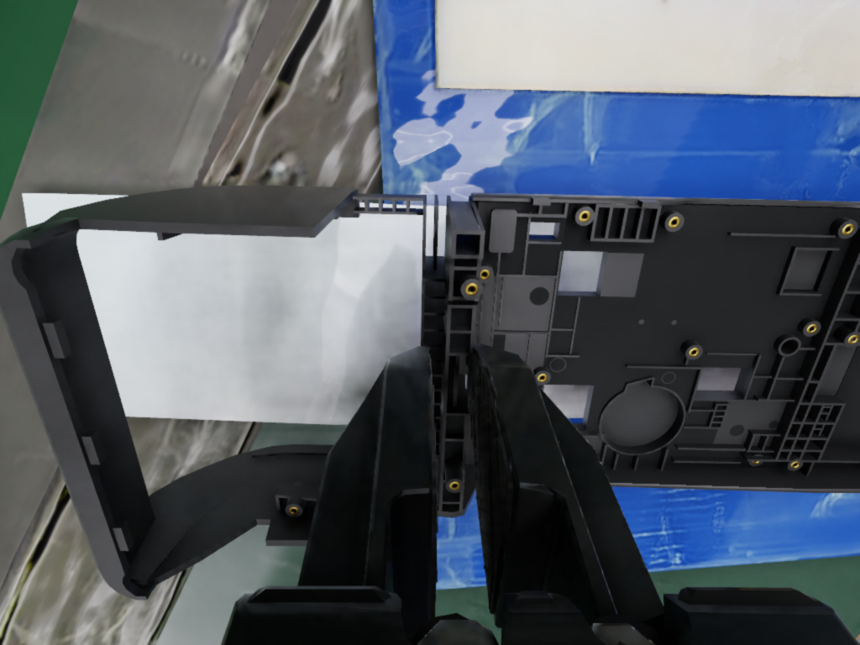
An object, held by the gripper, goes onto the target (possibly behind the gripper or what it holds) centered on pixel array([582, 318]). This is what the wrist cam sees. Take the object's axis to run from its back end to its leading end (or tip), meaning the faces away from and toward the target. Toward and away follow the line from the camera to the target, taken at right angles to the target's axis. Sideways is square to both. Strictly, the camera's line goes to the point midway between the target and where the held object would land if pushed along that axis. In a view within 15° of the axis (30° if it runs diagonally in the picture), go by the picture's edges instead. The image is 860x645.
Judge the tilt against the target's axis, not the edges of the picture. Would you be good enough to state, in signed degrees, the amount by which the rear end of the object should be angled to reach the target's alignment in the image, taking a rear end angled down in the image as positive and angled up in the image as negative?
-13°
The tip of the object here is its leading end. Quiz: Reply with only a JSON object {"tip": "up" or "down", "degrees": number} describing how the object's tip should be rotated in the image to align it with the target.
{"tip": "down", "degrees": 13}
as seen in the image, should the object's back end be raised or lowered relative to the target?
it should be raised.
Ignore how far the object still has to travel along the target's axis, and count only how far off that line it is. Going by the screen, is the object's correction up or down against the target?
The correction is up on the screen.
